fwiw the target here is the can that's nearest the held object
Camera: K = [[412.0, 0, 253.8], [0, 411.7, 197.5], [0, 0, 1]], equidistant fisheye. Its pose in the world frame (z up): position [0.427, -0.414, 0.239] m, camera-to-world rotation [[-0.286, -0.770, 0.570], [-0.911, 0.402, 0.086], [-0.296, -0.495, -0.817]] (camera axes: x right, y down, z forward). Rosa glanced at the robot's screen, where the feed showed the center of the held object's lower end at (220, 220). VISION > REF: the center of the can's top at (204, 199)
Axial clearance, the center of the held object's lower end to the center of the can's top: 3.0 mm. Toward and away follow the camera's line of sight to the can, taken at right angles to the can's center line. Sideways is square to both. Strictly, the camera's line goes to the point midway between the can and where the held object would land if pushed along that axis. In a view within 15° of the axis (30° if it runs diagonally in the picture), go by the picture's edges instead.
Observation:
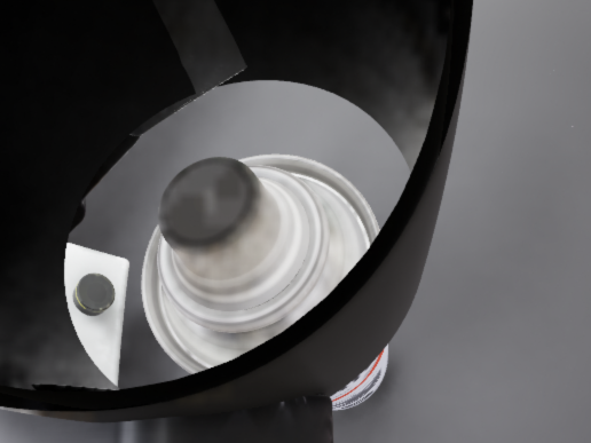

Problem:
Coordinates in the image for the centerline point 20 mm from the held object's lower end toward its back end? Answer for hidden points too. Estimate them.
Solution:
(151, 123)
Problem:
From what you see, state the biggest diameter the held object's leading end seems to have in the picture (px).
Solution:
383 px
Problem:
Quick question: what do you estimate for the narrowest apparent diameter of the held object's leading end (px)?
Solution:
333 px
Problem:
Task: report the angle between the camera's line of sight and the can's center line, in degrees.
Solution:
39°
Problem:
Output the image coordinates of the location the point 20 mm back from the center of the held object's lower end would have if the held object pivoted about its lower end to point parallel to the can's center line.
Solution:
(144, 124)
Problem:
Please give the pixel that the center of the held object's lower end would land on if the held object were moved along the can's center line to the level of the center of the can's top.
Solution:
(228, 229)
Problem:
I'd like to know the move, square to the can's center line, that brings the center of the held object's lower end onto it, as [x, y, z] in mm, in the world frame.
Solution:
[6.5, 2.1, 0.0]
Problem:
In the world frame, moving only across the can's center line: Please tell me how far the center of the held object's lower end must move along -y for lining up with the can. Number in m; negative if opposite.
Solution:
-0.002
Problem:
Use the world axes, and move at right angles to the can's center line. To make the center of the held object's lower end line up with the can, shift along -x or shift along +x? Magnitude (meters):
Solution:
+x, 0.006 m
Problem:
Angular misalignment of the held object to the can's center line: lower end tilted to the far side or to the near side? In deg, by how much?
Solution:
far side, 2°
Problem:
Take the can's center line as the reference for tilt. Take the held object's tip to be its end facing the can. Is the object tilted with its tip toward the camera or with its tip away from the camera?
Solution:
It's tilted 2° with its tip away from the camera.
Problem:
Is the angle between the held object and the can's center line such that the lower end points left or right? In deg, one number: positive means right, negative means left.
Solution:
-1
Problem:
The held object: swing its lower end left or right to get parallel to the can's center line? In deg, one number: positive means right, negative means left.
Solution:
1
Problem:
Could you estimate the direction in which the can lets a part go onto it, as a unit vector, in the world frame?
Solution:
[0.00, 0.00, -1.00]
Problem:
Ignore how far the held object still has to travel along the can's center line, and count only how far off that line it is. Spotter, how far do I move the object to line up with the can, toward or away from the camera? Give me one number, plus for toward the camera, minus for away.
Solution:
-7 mm
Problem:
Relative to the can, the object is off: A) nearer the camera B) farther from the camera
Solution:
A
